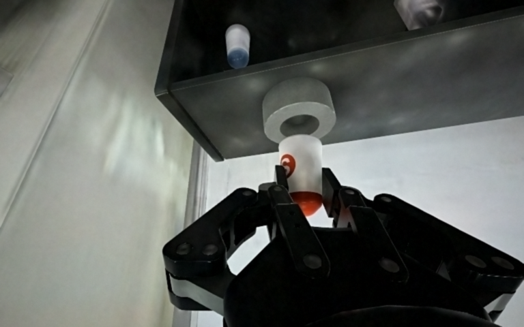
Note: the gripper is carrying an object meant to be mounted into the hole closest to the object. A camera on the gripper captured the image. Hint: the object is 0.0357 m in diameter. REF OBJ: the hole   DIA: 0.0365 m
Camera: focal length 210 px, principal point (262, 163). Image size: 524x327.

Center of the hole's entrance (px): (299, 127)
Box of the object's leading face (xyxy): [278, 133, 321, 154]
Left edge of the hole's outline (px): (280, 130)
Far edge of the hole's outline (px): (300, 137)
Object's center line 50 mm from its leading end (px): (302, 202)
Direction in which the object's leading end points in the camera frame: [0.03, -0.90, 0.43]
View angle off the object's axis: 59.7°
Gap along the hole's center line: 24 mm
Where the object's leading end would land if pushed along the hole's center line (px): (296, 122)
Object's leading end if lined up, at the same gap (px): (302, 149)

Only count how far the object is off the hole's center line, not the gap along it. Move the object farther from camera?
Yes

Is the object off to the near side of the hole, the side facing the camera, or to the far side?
near

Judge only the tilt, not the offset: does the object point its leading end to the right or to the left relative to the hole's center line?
Right

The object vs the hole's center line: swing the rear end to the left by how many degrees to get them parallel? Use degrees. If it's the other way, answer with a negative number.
-5.1
